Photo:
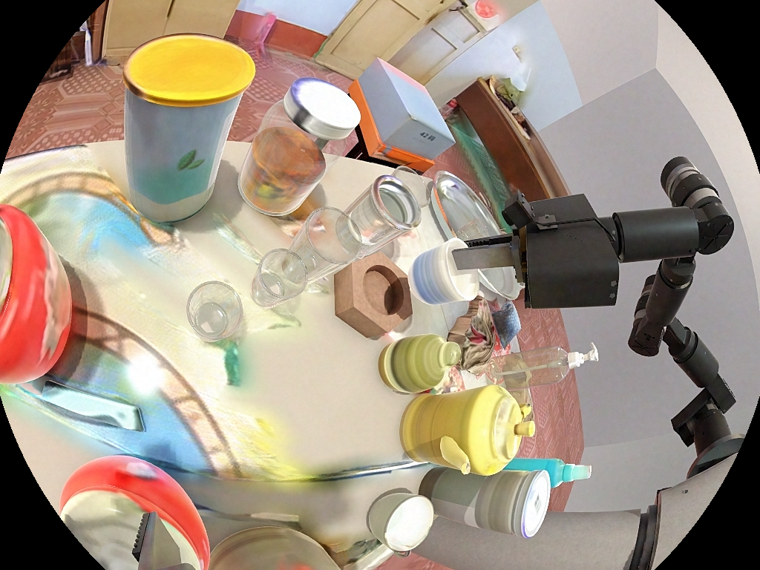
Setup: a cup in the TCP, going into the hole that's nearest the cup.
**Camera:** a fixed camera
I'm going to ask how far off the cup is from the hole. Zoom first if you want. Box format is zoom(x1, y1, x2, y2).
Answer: zoom(320, 190, 500, 370)
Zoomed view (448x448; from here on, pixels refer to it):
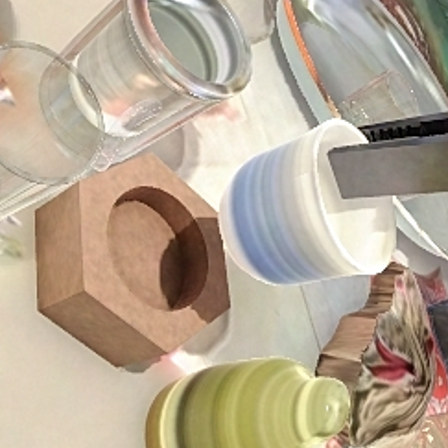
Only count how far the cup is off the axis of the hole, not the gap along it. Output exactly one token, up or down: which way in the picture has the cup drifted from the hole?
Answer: down
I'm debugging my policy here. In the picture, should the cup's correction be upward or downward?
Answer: Upward
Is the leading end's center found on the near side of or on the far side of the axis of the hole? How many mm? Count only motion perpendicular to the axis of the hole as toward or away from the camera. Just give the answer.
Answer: Far side, 10 mm
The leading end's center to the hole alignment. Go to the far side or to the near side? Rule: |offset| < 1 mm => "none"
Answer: Near side
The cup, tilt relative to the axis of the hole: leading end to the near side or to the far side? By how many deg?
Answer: Near side, 1°
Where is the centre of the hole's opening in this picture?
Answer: [160, 247]
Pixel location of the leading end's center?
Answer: [247, 228]
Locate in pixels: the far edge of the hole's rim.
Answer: [200, 229]
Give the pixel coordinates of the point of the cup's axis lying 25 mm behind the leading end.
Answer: [293, 214]
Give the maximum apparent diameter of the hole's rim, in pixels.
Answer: 130 px
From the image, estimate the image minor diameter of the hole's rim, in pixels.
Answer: 94 px
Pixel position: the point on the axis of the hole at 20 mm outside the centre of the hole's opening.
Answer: [188, 234]
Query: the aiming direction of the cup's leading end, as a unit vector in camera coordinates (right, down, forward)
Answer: [-0.67, 0.23, 0.70]
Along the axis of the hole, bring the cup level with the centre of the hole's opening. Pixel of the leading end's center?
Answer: [181, 257]
